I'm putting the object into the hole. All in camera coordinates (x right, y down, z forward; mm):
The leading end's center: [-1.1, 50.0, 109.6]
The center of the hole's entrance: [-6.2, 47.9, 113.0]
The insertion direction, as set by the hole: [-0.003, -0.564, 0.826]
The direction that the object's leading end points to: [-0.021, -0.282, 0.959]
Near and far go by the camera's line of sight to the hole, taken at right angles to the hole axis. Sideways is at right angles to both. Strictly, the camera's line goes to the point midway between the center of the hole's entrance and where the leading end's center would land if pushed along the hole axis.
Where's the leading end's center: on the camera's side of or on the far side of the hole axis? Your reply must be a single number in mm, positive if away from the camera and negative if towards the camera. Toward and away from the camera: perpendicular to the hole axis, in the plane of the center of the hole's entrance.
-0.3
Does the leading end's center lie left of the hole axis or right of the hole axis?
right
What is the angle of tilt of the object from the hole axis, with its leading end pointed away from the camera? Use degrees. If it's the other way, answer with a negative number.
18
